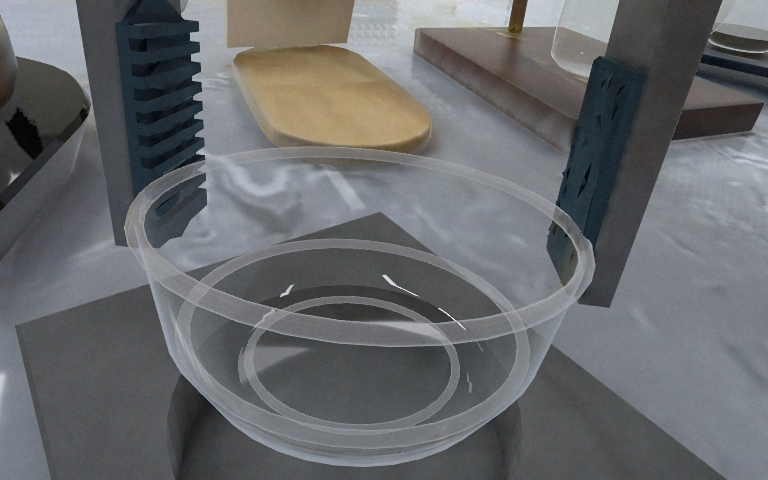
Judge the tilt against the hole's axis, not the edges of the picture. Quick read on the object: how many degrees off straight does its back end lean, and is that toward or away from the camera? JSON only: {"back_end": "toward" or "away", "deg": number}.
{"back_end": "away", "deg": 9}
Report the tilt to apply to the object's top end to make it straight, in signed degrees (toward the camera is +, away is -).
+9°
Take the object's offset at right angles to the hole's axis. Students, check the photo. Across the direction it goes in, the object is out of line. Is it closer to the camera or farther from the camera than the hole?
Farther
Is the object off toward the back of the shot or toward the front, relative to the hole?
Toward the back
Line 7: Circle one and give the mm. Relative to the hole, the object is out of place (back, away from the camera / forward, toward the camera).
Back, away from the camera, 1 mm
